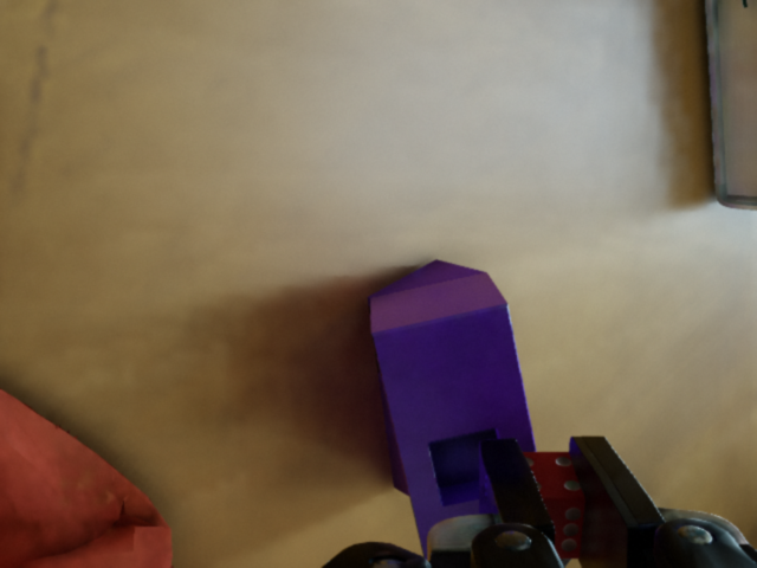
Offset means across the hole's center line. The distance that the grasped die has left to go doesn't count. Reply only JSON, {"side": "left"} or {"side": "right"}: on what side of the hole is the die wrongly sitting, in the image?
{"side": "right"}

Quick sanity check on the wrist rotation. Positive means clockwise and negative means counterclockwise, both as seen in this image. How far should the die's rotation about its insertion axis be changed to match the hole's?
-13°

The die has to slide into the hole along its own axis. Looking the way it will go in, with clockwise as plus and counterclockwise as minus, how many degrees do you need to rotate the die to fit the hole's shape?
-13°

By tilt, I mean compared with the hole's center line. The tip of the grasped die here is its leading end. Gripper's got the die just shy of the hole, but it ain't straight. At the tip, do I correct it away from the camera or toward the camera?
Away

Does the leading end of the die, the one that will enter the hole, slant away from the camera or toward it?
toward
